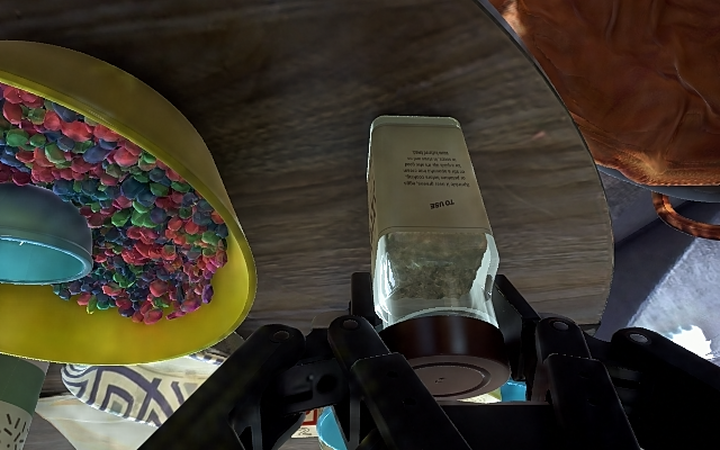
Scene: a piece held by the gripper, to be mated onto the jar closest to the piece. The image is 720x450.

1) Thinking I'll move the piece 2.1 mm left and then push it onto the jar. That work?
No. That move goes the wrong way. Swing the piece's tail end 2° right and 4° closer to the camera, pivoting on its leading end. Shift the piece 2.1 mm right. Then slide it straight on.
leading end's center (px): (435,344)
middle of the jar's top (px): (440,337)
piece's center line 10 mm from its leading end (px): (439,374)
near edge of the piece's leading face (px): (430,314)
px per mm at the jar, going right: 3.0
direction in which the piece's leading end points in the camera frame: [0.00, -0.78, 0.62]
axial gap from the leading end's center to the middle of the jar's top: 2.1 mm
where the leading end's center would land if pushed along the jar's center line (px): (435,339)
